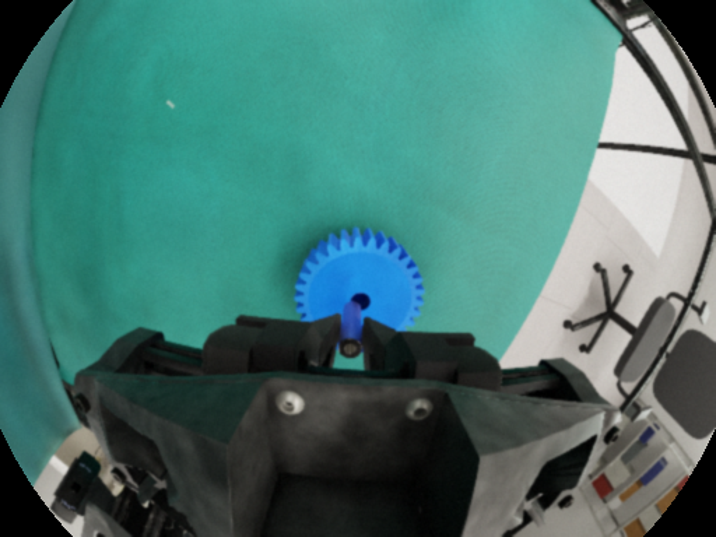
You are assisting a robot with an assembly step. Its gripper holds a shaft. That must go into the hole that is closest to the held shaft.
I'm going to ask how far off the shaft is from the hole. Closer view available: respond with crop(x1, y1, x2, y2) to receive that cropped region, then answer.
crop(290, 210, 430, 350)
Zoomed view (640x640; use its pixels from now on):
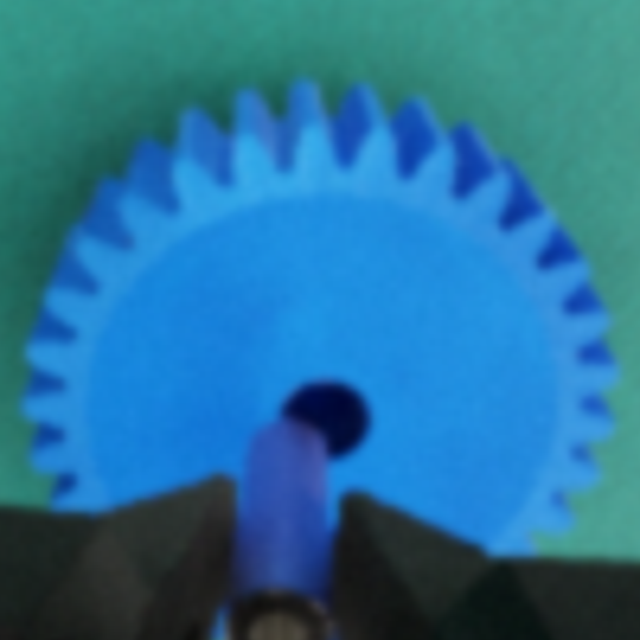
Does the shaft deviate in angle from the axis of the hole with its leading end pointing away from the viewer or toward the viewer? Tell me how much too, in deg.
8° away
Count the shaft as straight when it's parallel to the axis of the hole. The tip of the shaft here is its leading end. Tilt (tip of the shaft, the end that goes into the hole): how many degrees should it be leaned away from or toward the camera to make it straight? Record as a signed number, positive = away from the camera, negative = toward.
-8°
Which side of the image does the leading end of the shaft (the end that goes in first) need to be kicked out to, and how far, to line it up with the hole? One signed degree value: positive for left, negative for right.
2°
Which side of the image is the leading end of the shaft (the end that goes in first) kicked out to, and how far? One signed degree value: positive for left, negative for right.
-2°
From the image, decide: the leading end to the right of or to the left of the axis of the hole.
Left
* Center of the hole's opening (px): (324, 421)
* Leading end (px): (287, 455)
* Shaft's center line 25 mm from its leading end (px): (283, 527)
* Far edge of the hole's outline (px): (327, 459)
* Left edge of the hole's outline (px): (281, 425)
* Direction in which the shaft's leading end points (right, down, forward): [0.00, -0.23, 0.97]
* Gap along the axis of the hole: 14.6 mm
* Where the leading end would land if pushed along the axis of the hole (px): (284, 410)
